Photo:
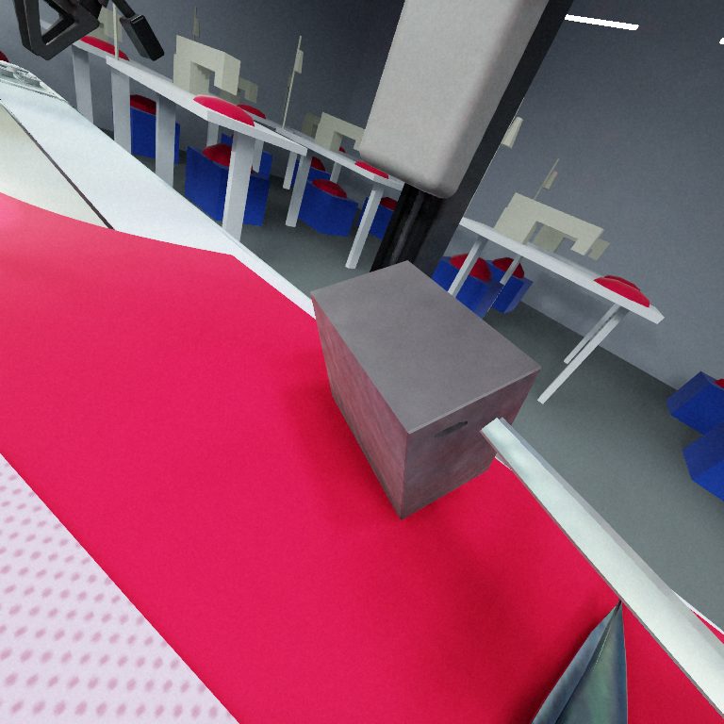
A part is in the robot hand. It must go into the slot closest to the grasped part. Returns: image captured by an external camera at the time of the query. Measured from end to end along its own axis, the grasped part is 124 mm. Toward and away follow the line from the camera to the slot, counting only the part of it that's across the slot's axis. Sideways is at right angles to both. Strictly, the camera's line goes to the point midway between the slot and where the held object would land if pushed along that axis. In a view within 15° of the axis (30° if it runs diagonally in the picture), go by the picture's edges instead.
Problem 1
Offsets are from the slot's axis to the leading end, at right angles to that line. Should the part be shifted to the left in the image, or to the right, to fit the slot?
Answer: It should be shifted to the left.

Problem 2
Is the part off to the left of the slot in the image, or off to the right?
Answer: It's off to the right.

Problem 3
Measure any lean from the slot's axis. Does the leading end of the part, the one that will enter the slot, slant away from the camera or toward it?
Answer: toward

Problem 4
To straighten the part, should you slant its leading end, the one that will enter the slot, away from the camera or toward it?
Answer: away

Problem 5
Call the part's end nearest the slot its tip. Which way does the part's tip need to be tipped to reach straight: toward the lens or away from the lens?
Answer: Away from the lens, by 16°.

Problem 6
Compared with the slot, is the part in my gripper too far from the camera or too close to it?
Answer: It's too close to the camera.

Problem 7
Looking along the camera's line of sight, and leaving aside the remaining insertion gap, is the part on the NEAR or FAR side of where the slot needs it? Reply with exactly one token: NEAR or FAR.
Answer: NEAR

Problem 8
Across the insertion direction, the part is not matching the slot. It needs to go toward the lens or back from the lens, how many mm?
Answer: Back from the lens, 5 mm.
